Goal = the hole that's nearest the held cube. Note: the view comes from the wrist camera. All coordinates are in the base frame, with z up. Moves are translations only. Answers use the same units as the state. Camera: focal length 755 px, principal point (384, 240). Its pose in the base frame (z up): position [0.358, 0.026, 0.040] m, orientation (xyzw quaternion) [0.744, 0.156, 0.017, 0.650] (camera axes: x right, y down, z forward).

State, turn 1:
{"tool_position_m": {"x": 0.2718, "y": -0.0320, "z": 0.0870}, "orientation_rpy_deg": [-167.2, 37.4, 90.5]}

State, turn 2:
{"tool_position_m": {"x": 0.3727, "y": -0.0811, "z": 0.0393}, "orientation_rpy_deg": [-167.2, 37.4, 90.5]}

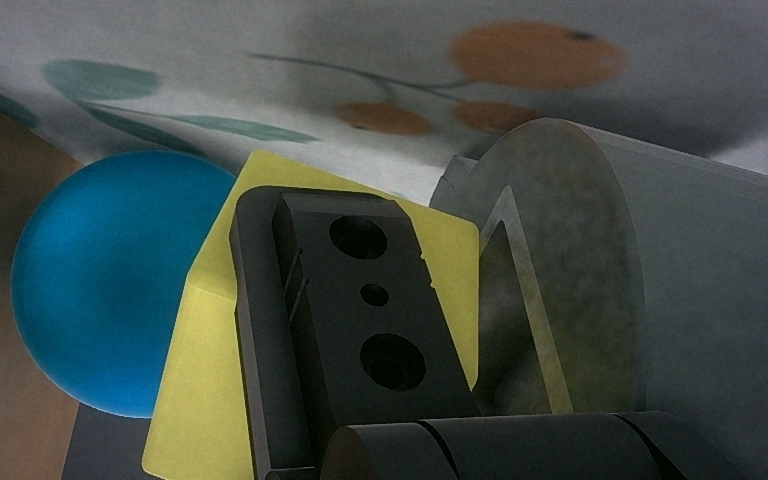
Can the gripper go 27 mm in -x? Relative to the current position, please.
{"x": -0.0270, "y": 0.0000, "z": 0.0000}

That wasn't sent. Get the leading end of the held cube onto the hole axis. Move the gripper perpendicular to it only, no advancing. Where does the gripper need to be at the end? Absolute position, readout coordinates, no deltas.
{"x": 0.3727, "y": -0.0766, "z": 0.0411}

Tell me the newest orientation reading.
[-167.2, 37.4, 90.5]

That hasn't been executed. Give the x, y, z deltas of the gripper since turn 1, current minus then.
{"x": 0.1009, "y": -0.0491, "z": -0.0477}
